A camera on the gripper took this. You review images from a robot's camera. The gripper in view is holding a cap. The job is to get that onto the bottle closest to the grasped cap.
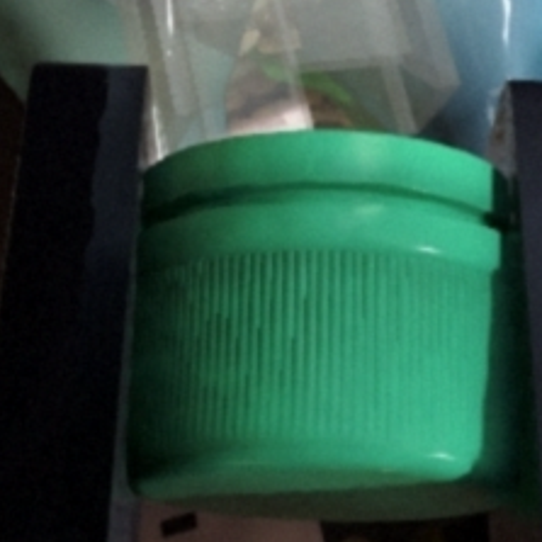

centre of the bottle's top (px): (305, 124)
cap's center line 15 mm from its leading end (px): (322, 429)
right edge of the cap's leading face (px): (513, 192)
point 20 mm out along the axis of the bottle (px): (384, 434)
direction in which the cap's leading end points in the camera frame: [0.03, -0.89, 0.46]
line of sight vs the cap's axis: 72 deg
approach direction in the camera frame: [-0.22, -0.86, 0.45]
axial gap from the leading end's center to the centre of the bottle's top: 3.7 mm
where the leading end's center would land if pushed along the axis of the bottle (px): (310, 142)
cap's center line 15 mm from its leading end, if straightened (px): (382, 422)
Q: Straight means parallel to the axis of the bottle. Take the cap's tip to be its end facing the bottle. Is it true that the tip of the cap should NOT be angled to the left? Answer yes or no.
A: no
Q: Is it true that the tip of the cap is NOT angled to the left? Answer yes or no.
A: yes
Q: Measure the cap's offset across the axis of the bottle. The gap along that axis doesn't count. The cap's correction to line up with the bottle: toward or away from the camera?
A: Toward
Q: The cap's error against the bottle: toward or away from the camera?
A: Away
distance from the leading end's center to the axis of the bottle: 3.6 mm
